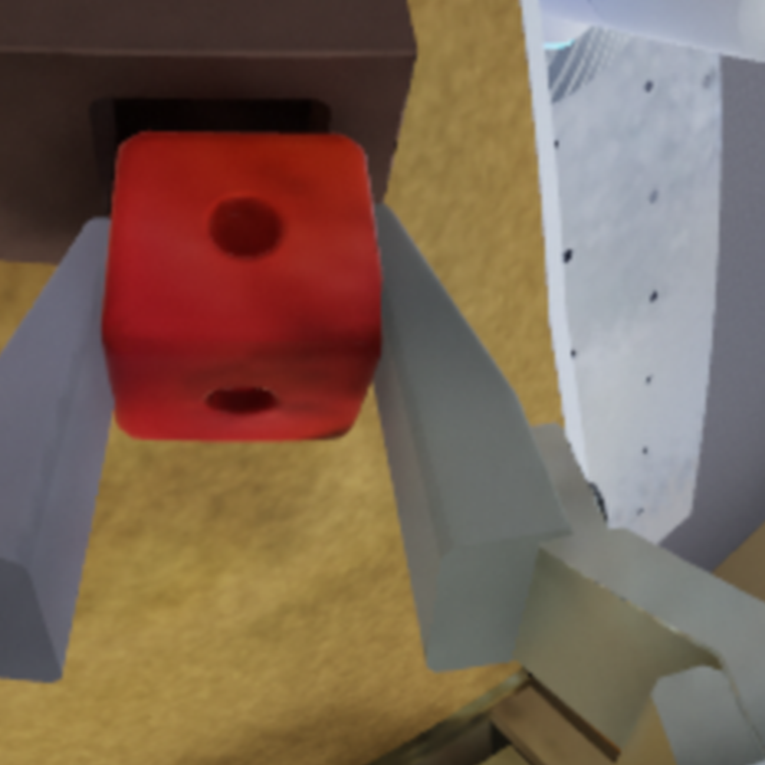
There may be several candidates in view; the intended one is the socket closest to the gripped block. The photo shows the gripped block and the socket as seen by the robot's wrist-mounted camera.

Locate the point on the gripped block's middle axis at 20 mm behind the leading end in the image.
[239, 312]
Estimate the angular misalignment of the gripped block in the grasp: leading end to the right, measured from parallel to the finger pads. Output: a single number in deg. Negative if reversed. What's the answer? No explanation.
0
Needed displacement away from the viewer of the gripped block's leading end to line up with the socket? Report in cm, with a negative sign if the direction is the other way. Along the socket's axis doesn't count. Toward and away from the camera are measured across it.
0.02
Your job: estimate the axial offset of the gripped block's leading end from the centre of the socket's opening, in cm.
0.47
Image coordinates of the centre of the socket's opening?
[209, 173]
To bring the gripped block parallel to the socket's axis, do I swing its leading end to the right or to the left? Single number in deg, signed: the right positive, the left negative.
1
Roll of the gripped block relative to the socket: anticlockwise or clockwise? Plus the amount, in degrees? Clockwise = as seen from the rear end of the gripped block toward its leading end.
1 degree clockwise
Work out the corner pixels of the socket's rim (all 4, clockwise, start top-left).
[86, 96], [333, 99], [313, 233], [107, 231]
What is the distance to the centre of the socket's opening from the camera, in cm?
14.1 cm
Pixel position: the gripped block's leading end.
[237, 197]
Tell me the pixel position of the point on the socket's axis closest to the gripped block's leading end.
[209, 198]
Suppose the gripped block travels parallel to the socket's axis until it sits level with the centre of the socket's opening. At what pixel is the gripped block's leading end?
[237, 172]
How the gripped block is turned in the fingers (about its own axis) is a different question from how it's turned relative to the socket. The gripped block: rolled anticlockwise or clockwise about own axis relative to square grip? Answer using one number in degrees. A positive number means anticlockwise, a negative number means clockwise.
-5
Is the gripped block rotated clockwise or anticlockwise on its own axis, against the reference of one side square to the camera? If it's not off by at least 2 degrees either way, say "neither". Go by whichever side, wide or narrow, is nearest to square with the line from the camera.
Clockwise
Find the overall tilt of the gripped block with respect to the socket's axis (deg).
1
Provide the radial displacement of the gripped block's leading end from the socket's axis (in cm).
0.42
